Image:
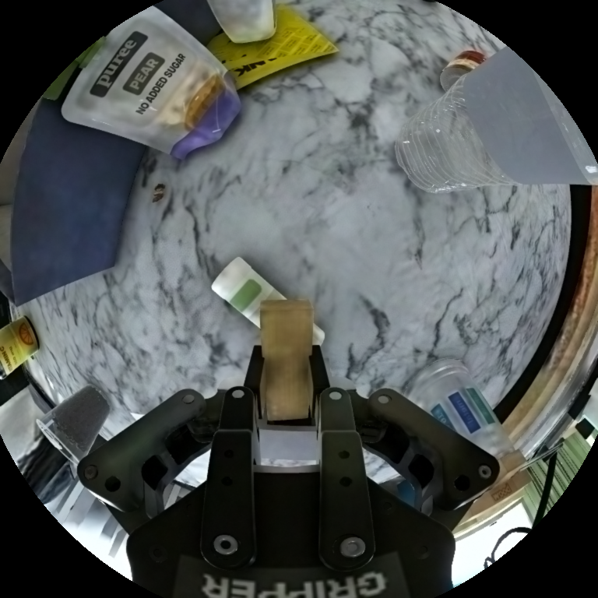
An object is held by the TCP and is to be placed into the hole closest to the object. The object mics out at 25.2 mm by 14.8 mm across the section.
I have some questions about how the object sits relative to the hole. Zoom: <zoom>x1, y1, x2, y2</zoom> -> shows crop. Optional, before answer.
<zoom>200, 280, 390, 470</zoom>
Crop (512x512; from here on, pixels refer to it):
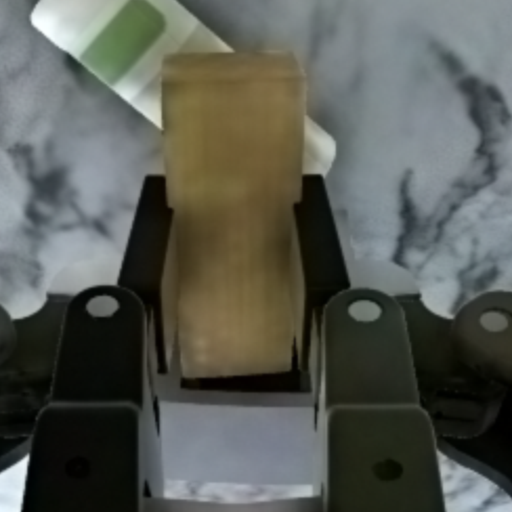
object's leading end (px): (234, 354)
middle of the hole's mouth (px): (247, 362)
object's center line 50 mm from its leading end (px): (231, 181)
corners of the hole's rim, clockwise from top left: (194, 335), (303, 338), (305, 390), (186, 386)
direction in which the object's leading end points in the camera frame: [-0.02, 0.94, 0.33]
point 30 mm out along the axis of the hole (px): (245, 271)
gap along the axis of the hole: 3.1 mm
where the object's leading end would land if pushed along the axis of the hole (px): (235, 362)

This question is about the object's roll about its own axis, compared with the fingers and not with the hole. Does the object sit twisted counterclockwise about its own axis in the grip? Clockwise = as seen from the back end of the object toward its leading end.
yes

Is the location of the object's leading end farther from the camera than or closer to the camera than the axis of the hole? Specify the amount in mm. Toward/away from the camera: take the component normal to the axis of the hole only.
farther, 0.2 mm

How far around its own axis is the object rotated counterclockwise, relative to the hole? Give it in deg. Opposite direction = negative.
9

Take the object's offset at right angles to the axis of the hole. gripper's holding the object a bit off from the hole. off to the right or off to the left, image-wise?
to the left

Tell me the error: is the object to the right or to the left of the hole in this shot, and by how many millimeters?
To the left, 3.1 millimeters
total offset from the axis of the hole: 3.1 mm
